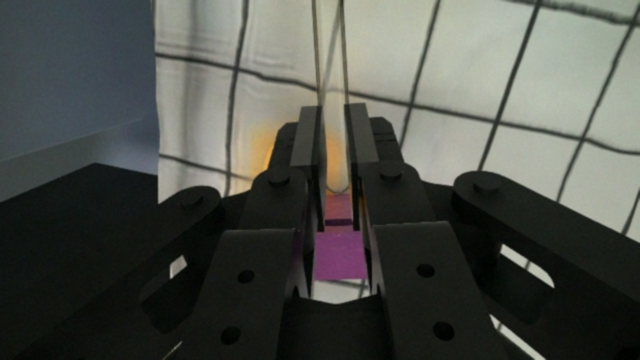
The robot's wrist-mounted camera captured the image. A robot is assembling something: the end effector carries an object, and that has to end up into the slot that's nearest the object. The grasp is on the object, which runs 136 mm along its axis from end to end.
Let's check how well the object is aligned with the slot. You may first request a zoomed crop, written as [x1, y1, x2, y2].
[250, 100, 430, 280]
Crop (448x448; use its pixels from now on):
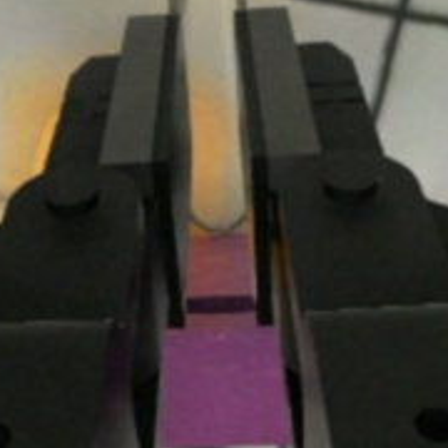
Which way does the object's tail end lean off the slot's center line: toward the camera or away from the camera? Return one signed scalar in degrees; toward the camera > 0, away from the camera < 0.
5
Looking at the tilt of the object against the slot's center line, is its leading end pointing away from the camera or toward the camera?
away
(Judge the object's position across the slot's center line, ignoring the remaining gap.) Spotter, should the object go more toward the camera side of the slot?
No
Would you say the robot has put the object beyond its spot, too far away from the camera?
No
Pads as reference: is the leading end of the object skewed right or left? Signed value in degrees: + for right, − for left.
0
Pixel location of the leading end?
(220, 232)
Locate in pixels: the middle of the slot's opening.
(223, 304)
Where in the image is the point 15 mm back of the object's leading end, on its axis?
(214, 135)
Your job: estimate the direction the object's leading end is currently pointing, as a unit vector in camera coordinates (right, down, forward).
[0.07, 0.92, 0.40]
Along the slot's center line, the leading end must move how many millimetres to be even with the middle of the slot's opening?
14.2 mm
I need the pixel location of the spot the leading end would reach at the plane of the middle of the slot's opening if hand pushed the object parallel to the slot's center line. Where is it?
(224, 319)
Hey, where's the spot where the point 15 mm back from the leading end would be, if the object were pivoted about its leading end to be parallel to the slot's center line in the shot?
(215, 133)
